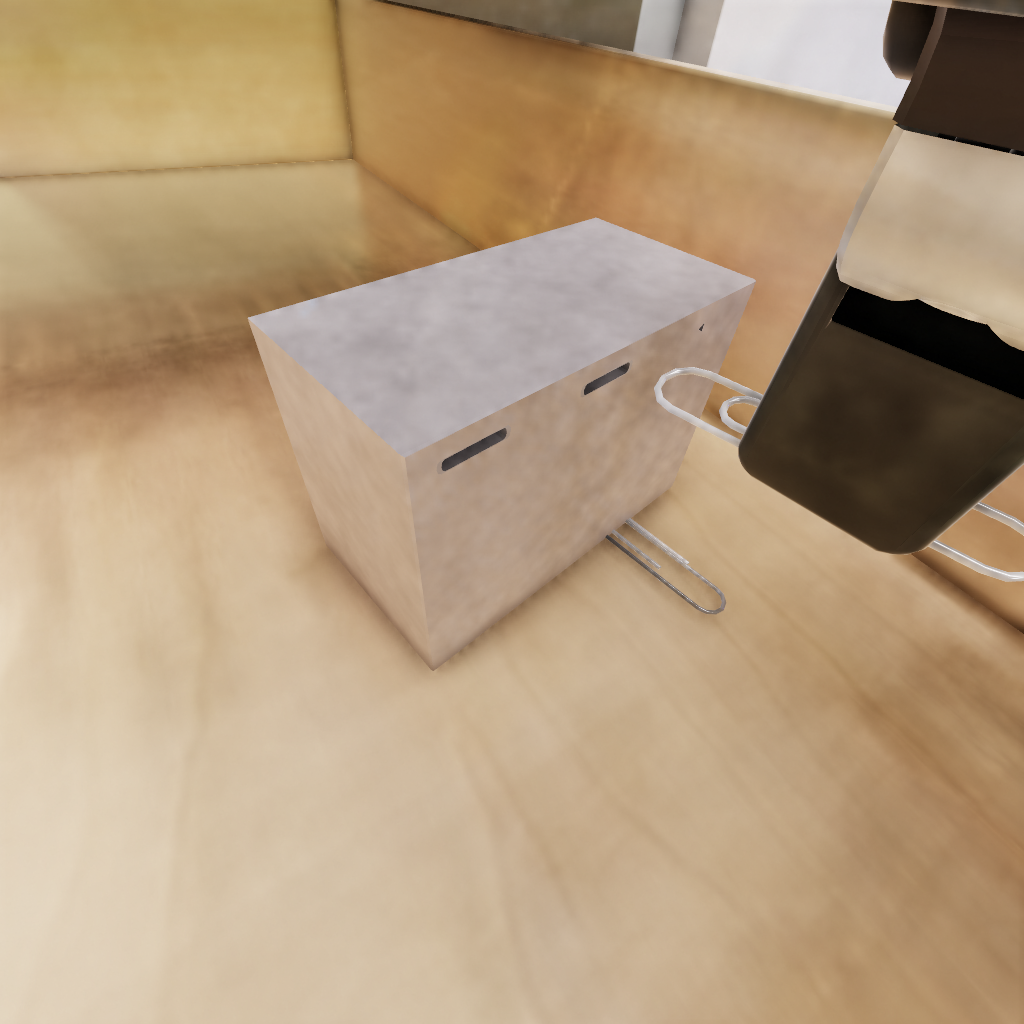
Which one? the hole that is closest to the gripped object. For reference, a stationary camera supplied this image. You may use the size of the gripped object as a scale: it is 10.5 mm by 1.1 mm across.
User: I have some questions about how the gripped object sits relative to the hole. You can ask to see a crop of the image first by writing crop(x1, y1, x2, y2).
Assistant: crop(520, 260, 770, 510)
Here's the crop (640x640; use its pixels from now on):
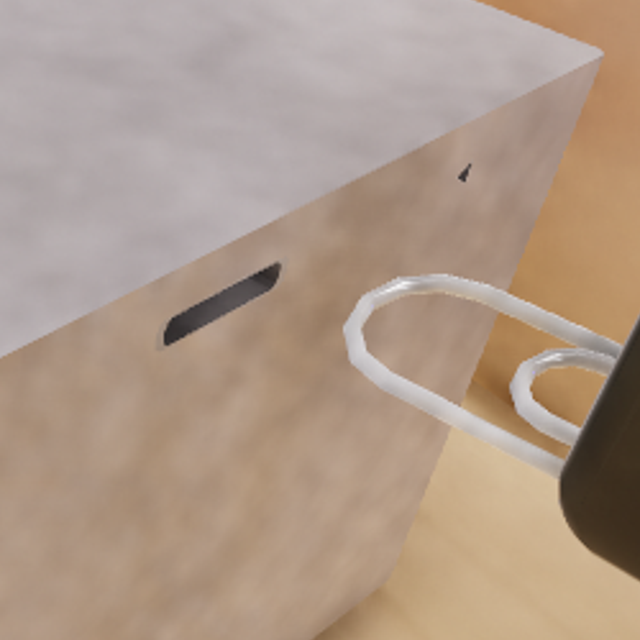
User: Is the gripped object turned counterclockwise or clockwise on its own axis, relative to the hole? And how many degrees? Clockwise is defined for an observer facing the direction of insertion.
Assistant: counterclockwise, 11.9°
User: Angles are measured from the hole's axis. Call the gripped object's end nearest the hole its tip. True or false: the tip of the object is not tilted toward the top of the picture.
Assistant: True
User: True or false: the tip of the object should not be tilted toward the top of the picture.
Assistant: False
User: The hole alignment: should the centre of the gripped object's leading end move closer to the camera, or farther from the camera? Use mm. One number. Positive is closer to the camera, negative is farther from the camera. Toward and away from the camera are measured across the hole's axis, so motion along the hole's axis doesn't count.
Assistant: -0.3
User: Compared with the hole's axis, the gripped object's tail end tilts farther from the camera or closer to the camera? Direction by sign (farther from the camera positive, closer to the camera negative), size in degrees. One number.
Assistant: -0.8
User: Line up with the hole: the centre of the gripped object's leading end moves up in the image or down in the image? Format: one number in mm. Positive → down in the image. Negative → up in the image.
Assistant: 4.1
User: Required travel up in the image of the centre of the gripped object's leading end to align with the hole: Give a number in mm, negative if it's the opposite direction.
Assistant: -4.1
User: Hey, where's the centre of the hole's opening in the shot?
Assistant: x=223, y=302
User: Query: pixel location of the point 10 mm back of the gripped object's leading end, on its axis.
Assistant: x=509, y=371
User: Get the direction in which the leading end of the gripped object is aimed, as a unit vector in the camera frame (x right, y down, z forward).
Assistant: [-0.69, -0.54, 0.49]
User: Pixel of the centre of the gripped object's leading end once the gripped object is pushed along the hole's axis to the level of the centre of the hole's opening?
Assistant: x=255, y=242
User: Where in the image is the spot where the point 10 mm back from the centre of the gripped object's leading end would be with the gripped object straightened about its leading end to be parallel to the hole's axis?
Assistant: x=505, y=378
